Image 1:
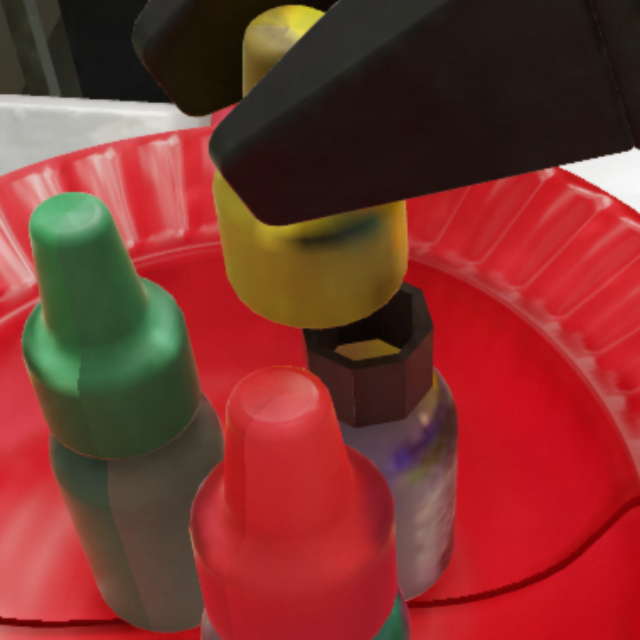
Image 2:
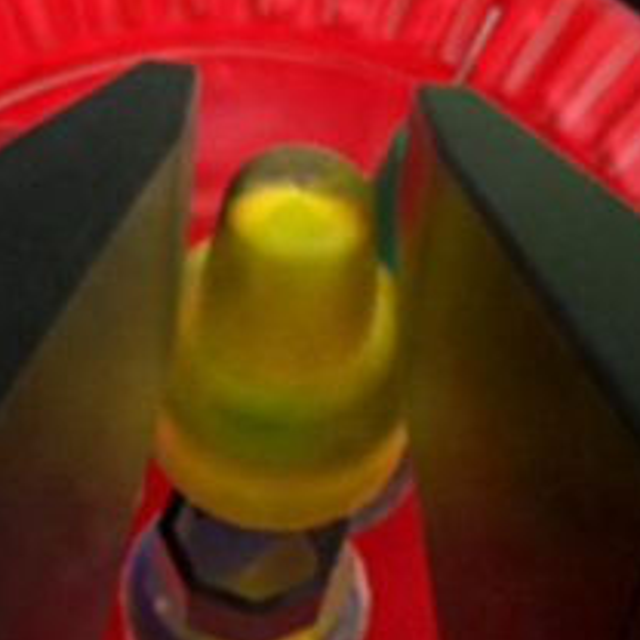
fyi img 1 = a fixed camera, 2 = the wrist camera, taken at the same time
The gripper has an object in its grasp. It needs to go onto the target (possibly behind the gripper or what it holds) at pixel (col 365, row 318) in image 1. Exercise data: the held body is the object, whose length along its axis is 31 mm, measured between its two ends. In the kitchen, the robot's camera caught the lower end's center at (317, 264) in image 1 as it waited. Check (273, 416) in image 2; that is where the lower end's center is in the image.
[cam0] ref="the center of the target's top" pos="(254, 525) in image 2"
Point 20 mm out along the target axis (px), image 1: (359, 189)
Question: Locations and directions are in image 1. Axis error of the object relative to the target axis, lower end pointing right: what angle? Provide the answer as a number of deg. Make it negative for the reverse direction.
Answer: 0
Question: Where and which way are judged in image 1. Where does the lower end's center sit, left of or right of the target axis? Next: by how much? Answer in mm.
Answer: Left, 5.2 mm
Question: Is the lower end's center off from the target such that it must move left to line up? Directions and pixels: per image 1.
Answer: No
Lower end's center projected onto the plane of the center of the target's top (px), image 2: (265, 469)
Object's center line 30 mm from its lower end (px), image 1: (294, 31)
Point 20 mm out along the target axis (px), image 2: (267, 428)
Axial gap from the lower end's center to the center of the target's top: 10.9 mm
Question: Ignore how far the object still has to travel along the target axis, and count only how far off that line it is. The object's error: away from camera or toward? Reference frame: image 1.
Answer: Toward the camera.
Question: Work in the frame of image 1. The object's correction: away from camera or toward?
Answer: Away from the camera.
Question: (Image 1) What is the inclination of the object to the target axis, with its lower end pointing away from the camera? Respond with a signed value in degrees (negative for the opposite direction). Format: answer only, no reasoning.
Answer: 0
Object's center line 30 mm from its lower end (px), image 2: (302, 203)
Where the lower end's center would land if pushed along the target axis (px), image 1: (322, 330)
